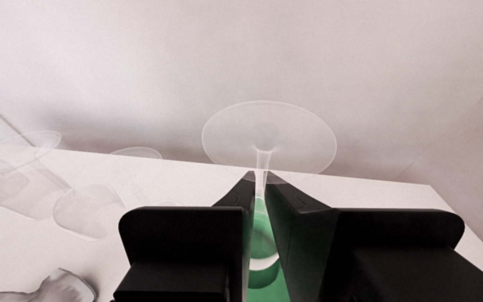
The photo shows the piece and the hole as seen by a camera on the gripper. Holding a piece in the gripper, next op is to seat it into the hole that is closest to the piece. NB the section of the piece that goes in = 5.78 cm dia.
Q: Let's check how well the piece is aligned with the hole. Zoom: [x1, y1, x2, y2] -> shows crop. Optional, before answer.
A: [100, 52, 350, 302]
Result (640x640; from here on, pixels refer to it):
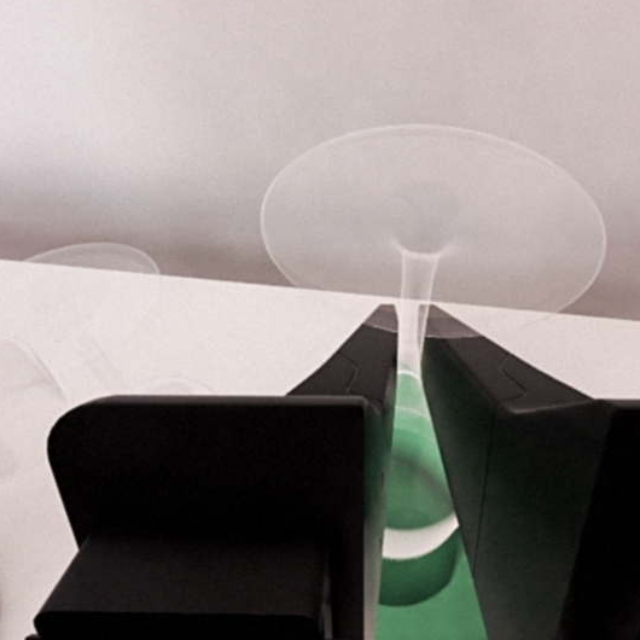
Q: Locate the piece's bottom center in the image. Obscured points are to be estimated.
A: (394, 475)
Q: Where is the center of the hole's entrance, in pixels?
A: (392, 504)
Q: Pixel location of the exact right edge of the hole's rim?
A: (471, 522)
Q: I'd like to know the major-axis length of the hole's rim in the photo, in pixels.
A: 180 px
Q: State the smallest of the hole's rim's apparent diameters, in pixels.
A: 155 px
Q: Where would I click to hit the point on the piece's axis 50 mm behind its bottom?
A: (402, 417)
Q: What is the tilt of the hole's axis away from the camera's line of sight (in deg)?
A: 17°
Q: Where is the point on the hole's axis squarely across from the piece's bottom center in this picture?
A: (392, 502)
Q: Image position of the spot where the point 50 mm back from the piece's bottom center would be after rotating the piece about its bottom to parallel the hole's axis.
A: (402, 415)
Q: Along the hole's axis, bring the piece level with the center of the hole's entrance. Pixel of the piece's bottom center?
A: (394, 477)
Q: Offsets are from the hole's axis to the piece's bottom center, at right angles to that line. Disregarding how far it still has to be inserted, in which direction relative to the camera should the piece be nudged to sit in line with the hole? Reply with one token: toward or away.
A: toward
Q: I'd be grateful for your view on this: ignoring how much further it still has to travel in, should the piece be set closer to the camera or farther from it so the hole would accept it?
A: closer
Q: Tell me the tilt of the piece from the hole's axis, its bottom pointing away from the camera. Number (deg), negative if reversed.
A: 1
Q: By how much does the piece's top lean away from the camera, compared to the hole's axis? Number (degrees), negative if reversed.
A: -1
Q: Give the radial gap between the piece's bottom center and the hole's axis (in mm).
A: 10 mm
